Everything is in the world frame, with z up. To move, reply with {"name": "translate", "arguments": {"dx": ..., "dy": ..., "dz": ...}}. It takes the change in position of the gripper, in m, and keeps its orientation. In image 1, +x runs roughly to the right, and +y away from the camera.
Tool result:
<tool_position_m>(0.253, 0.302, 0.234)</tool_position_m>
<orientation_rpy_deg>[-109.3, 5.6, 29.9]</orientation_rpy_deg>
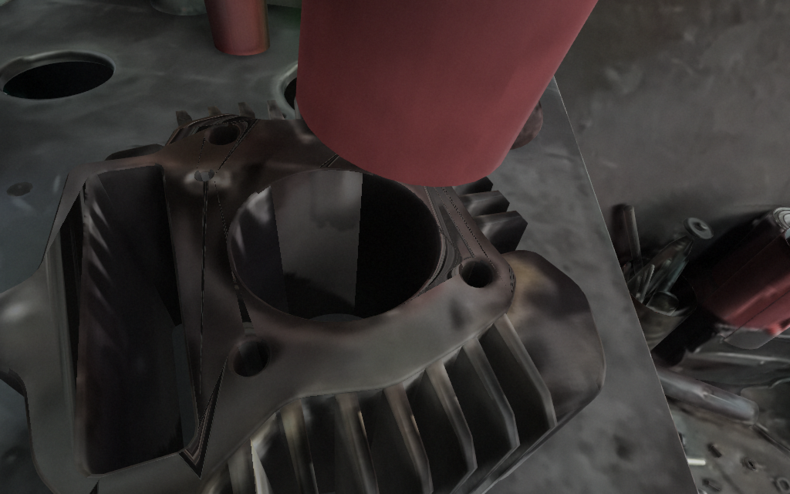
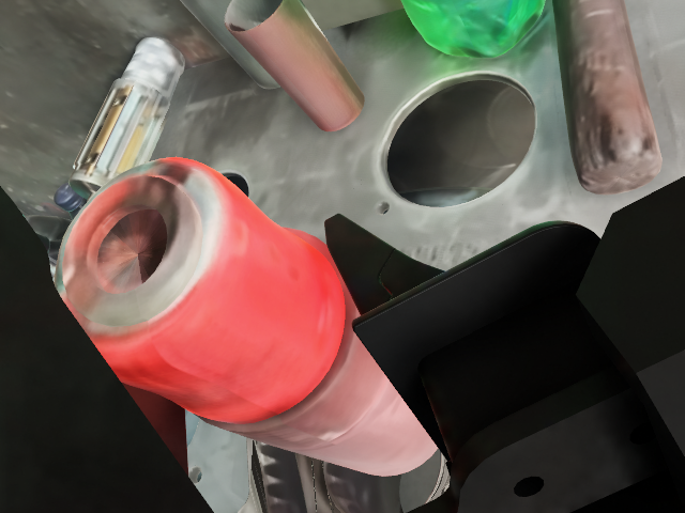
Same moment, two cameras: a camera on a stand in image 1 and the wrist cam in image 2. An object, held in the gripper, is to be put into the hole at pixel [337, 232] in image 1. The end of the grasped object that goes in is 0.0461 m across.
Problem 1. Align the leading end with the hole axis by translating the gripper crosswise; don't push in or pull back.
{"name": "translate", "arguments": {"dx": -0.013, "dy": -0.014, "dz": 0.000}}
